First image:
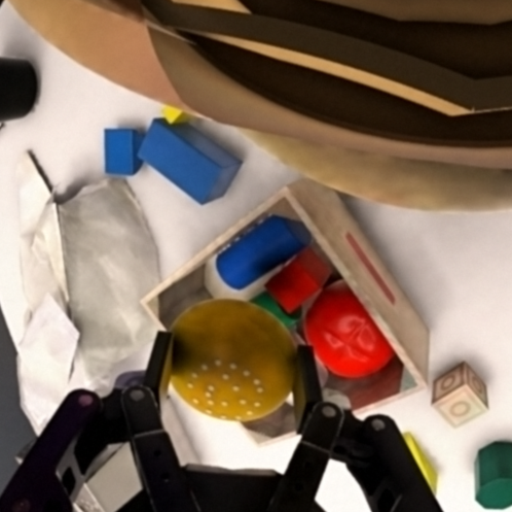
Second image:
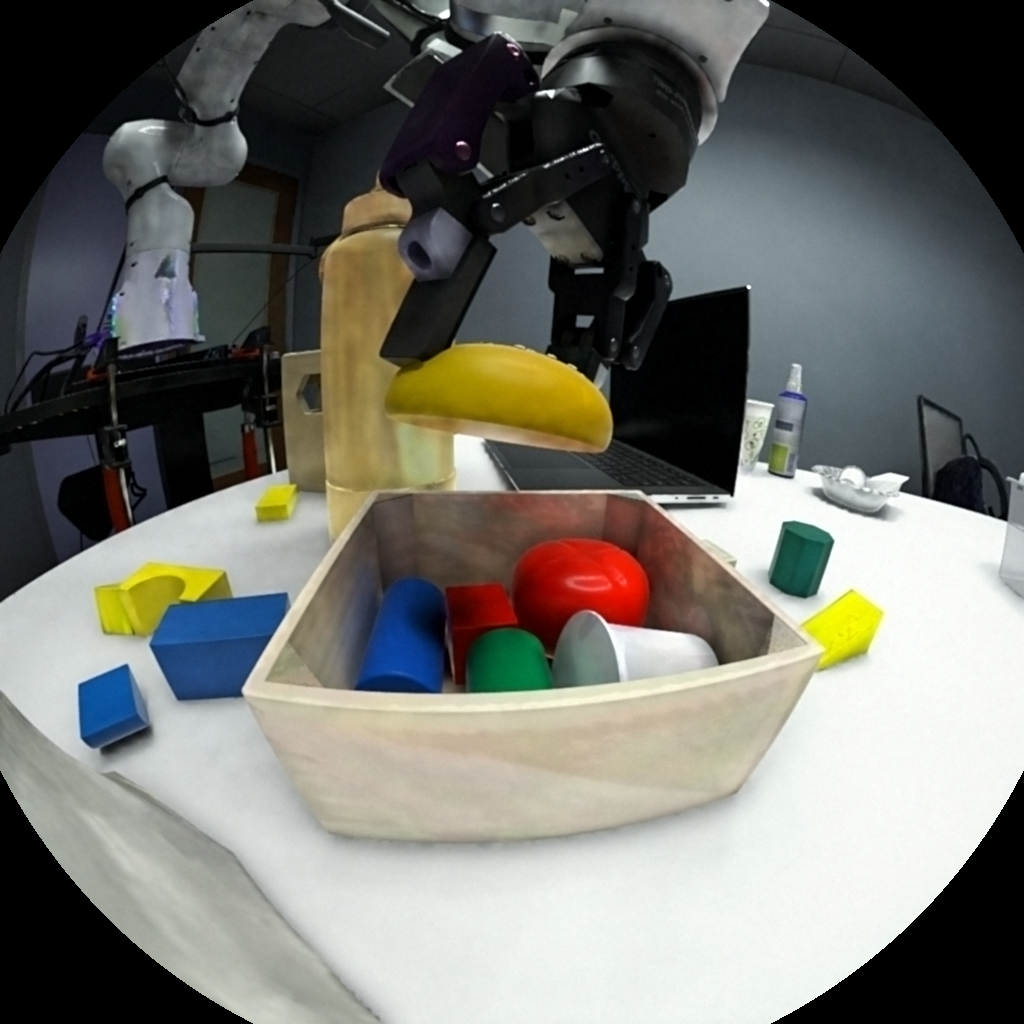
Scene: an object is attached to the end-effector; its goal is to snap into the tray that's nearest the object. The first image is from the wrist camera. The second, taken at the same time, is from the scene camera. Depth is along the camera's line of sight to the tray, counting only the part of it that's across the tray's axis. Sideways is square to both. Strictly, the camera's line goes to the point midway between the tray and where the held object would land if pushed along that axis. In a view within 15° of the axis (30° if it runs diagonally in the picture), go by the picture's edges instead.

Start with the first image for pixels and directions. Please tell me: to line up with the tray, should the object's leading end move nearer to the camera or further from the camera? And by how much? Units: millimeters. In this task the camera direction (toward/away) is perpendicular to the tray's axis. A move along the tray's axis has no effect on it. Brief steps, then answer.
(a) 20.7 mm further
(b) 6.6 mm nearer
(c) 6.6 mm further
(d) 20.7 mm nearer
The first image: leading end at (232, 356), tray at (269, 343)
The second image: leading end at (495, 434), tray at (533, 549)
Let g be the gap along the axis, d the offset away from the first image's camera, and s the offset to the right in the first image
s ≈ -11.2 mm
In the first image it looks 16.4 mm out along the axis: 0.61 g + 0.79 d + 0.03 s = 16.4
In the second image it looks 32.4 mm out along the axis: 0.9 g - 0.37 d + 0.21 s = 32.4
Solving: g = 35.9 mm, d = -6.6 mm
=> c
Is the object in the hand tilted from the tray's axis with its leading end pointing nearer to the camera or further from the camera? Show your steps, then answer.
If it were straight, the object would be seen about 43° from end-on
It's seen about 35° from end-on
Its tail end leans 43 - 35 = 8° nearer to the camera, so its leading end points further from the camera
=> Further
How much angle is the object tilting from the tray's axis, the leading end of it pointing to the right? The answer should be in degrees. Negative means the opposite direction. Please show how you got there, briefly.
Leading end at (232, 356)
20 mm back along its center line: (223, 380)
If it were straight, that would be at (212, 379)
The difference has a component of 9.1 px to the right
At about 2.21 px/mm, that's 9.1 / 2.21 = 4.1 mm
Its tail end leans asin(4.1 / 20) = 12° that way, so its leading end points to the left
=> -12
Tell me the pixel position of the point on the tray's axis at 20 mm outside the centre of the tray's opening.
(256, 362)
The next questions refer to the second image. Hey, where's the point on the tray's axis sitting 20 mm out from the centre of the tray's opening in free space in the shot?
(536, 488)
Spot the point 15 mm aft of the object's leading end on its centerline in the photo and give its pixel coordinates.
(503, 384)
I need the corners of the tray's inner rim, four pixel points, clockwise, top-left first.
(379, 492), (636, 493), (809, 644), (263, 681)
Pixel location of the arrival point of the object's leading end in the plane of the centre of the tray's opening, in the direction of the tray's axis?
(492, 546)
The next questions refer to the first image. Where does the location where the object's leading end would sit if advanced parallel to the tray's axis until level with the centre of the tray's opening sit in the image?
(259, 323)
